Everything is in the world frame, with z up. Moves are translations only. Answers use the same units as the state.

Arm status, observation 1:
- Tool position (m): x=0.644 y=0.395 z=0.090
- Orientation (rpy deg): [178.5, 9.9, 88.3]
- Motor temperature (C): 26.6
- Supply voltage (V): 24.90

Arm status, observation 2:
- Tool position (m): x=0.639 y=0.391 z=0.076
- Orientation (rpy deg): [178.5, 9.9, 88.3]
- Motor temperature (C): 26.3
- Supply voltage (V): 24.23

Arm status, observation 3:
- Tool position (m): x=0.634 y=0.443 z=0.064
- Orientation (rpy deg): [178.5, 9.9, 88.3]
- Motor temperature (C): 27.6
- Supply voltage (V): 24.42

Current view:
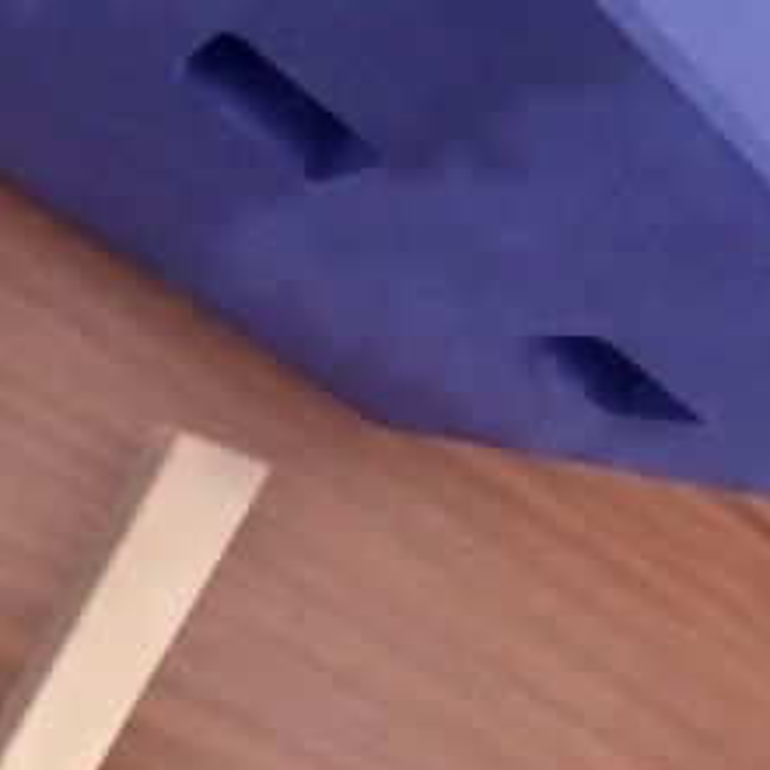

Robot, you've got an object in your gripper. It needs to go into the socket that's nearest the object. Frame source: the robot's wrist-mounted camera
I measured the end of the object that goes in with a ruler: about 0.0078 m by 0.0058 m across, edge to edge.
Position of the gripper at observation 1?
x=0.644 y=0.395 z=0.090
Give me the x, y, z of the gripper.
x=0.634 y=0.443 z=0.064
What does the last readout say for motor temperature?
27.6 C
